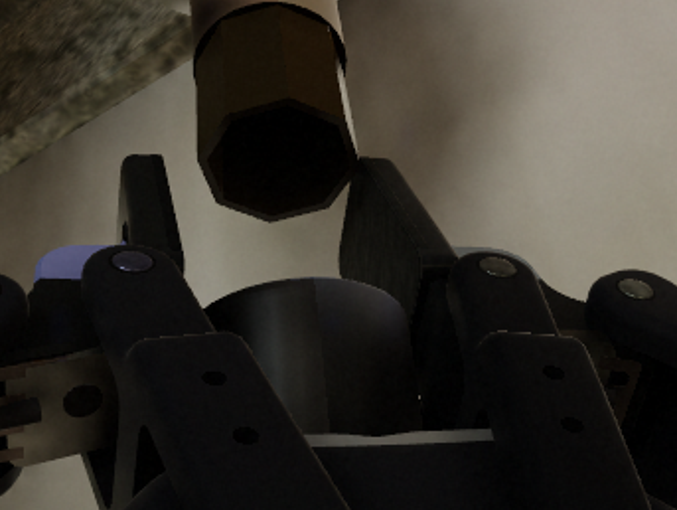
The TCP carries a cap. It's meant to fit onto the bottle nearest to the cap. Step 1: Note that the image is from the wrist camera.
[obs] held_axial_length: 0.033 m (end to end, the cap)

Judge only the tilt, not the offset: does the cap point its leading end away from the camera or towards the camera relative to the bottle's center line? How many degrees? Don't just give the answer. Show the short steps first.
If it were straight, the cap would be seen about 50° from end-on
It's seen about 63° from end-on
Its rear end leans 63 - 50 = 13° away from the camera, so its leading end points towards the camera
Answer: 13° towards
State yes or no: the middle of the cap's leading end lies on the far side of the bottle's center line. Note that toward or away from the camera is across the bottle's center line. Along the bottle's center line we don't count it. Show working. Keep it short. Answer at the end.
Leading end at (294, 327), bottle at (279, 164)
Gap along the axis ≈ 29.9 mm
Pushed straight on, it lands at (282, 181)
Its miss has a component of 17.5 px away from the camera
Scale that way ≈ 4.77 px/mm
Offset = 17.5 / 4.77 = 3.7 mm
Answer: yes
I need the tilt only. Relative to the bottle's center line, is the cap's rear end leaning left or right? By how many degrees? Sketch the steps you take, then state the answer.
Leading end at (294, 327)
10 mm back along its center line: (300, 394)
If it were straight, that would be at (299, 386)
The difference has a component of 1.0 px right
At about 7.59 px/mm, that's 1.0 / 7.59 = 0.1 mm
Its rear end leans asin(0.1 / 10) = 1° that way, so its leading end points left
Answer: 1° right
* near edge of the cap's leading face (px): (290, 272)
